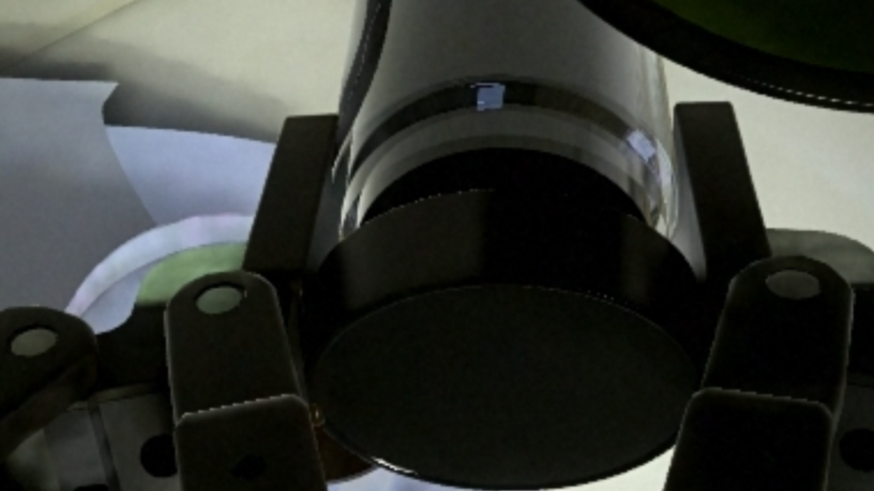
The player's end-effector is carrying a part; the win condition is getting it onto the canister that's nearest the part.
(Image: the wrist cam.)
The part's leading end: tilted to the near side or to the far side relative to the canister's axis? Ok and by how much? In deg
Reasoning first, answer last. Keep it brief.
Leading end at (504, 310)
10 mm back along its center line: (504, 384)
If it were straight, that would be at (503, 377)
The difference has a component of 8.0 px to the far side
At about 5.83 px/mm, that's 8.0 / 5.83 = 1.4 mm
Its rear end leans asin(1.4 / 10) = 8° that way, so its leading end points to the near side
=> Near side, 8°
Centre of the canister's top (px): (502, 229)
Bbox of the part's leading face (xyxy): [311, 187, 700, 410]
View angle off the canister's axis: 44°
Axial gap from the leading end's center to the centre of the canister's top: 13.1 mm
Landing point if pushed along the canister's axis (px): (504, 231)
